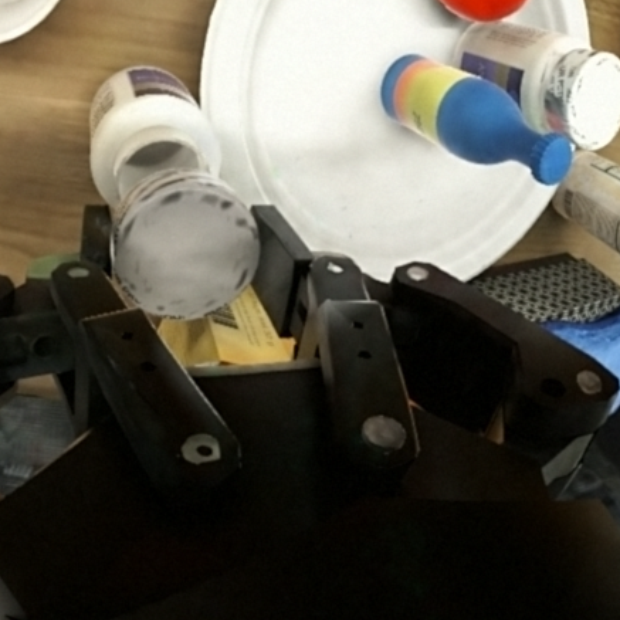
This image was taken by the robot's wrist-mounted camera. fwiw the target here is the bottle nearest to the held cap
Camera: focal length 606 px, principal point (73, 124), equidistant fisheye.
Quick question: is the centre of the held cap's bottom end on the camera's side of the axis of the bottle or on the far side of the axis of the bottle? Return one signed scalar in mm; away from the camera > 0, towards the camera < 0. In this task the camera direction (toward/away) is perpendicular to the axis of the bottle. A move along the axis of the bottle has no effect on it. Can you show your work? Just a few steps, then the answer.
Leading end at (178, 232), bottle at (163, 184)
Gap along the axis ≈ 24.1 mm
Pushed straight on, it lands at (168, 199)
Its miss has a component of 15.8 px away from the camera
Scale that way ≈ 2.89 px/mm
Offset = 15.8 / 2.89 = 5.5 mm
So: 5.5

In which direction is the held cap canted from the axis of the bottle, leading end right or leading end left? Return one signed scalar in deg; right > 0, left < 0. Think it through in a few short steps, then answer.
Leading end at (178, 232)
10 mm back along its center line: (183, 245)
If it were straight, that would be at (183, 248)
The difference has a component of 1.0 px right
At about 3.75 px/mm, that's 1.0 / 3.75 = 0.3 mm
Its rear end leans asin(0.3 / 10) = 2° that way, so its leading end points left
So: -2

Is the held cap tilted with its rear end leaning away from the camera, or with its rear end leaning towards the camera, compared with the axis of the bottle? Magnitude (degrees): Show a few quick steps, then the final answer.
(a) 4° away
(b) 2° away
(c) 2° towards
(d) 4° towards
If it were straight, the held cap would be seen about 27° from end-on
It's seen about 23° from end-on
Its rear end leans 27 - 23 = 4° towards the camera, so its leading end points away from the camera
So: d
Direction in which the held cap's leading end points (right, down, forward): [0.02, -0.19, 0.98]
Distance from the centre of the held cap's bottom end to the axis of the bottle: 5.5 mm
